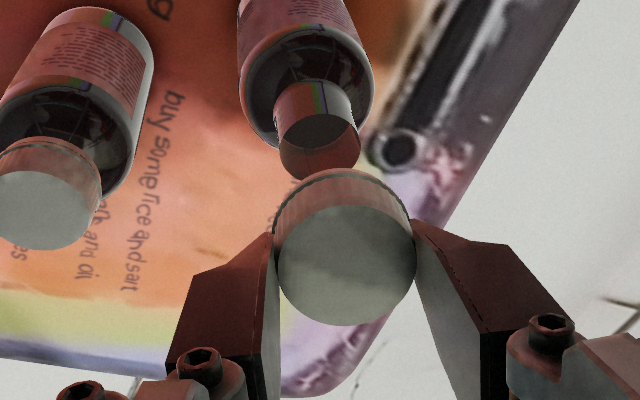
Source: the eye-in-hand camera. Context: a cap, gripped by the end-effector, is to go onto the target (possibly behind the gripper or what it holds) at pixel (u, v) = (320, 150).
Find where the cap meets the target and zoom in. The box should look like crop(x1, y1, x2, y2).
crop(80, 20, 410, 350)
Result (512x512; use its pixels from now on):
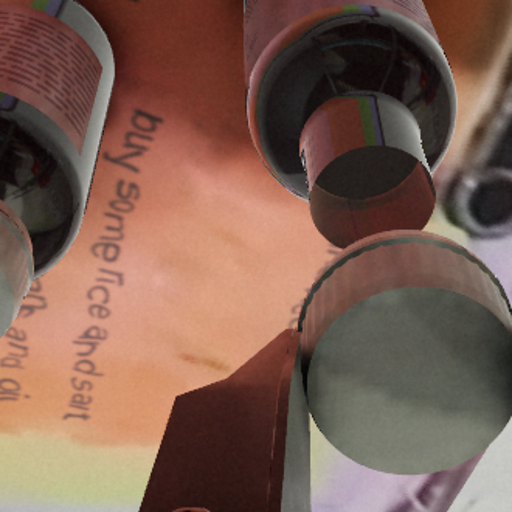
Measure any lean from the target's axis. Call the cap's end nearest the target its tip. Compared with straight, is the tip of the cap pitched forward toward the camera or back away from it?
The tip is pitched back away from the camera.
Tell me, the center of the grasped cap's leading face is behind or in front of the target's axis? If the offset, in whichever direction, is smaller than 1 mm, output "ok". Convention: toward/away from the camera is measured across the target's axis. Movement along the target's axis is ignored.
ok
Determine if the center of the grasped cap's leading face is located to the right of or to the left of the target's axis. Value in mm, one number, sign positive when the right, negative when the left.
0.4
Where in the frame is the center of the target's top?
(372, 201)
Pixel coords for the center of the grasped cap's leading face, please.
(402, 320)
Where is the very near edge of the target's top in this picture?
(360, 146)
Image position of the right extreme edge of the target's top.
(435, 187)
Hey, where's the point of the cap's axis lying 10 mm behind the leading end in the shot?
(408, 352)
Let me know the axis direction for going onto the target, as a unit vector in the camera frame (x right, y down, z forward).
[-0.12, -0.59, 0.80]
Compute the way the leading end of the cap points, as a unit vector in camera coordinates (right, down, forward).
[-0.06, -0.40, 0.92]
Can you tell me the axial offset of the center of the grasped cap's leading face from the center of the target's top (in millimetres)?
31.9 mm
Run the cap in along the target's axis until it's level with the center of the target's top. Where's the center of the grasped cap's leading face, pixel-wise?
(375, 203)
